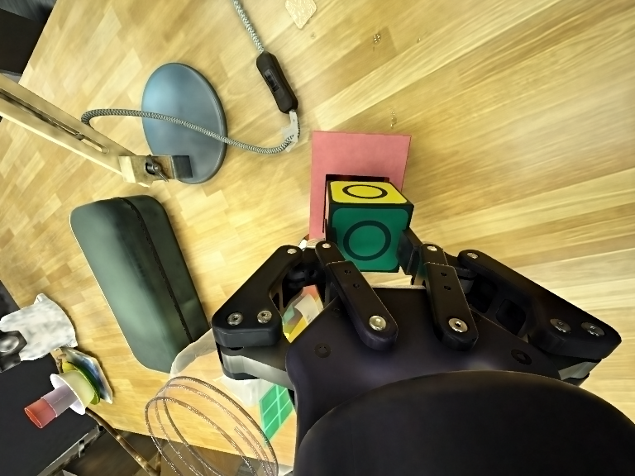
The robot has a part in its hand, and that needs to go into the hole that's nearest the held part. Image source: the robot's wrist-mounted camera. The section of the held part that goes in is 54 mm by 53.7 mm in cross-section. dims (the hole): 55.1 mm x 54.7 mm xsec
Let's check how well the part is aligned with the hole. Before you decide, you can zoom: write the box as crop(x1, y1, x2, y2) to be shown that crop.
crop(300, 150, 410, 260)
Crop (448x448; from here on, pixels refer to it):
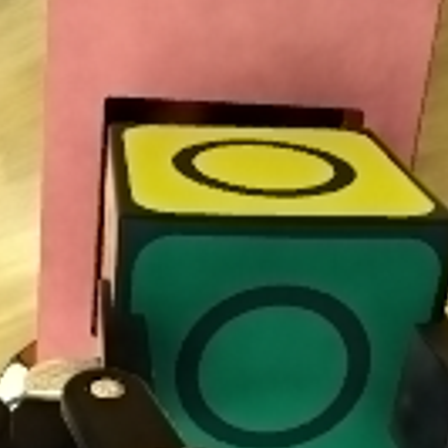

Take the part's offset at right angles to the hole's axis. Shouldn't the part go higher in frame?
Yes

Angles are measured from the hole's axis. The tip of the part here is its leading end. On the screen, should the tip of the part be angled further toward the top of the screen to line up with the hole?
No

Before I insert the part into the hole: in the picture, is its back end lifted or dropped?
Dropped

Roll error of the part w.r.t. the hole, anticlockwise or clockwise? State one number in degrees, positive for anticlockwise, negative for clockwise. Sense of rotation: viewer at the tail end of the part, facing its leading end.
+1

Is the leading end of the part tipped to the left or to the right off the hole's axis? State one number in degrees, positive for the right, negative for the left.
-3

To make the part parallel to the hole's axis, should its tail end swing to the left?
yes

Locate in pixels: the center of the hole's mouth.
(220,229)

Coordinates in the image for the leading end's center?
(227,246)

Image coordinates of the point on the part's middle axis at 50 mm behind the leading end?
(267,357)

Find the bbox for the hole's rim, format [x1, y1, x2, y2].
[90, 95, 366, 352]

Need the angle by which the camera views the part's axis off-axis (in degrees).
24 deg

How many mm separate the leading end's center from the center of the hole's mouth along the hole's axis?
Hard to tell from nearly end-on: roughly 0 to 17 mm. A look from the side would help.

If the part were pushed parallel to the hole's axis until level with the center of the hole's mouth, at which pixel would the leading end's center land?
(225,240)

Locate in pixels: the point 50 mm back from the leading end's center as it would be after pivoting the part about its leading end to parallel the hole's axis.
(252,322)
